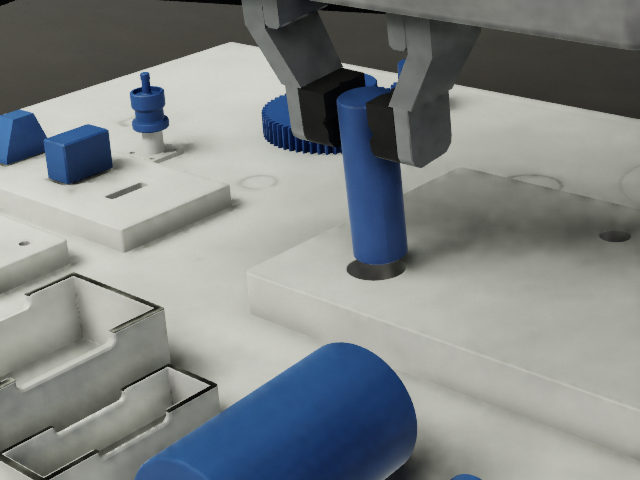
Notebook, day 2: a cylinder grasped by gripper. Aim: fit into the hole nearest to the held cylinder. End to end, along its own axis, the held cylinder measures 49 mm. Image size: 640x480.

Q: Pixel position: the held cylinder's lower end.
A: (380, 252)
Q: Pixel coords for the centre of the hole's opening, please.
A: (376, 267)
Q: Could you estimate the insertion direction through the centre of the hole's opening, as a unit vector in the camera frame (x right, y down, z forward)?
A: [0.06, 0.92, 0.40]
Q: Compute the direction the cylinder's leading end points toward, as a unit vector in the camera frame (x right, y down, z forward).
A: [0.11, 0.88, 0.46]
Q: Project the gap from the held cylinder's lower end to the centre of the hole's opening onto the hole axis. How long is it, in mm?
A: 3.6 mm
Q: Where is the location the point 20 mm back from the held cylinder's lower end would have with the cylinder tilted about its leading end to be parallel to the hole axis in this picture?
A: (377, 188)
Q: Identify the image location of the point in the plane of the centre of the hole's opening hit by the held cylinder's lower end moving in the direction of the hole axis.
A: (381, 263)
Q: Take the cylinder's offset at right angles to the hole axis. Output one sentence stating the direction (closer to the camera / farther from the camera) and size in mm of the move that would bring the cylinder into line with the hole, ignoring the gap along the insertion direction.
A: Move it 2.4 mm closer to the camera.
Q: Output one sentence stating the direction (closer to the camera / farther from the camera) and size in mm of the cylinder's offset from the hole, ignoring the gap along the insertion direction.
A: The cylinder is 2.4 mm farther from the camera.
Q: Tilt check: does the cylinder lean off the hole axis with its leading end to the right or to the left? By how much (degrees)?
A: 3° right
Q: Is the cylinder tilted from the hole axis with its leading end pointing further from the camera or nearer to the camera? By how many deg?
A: 4° further
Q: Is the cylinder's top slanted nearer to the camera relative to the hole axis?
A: yes
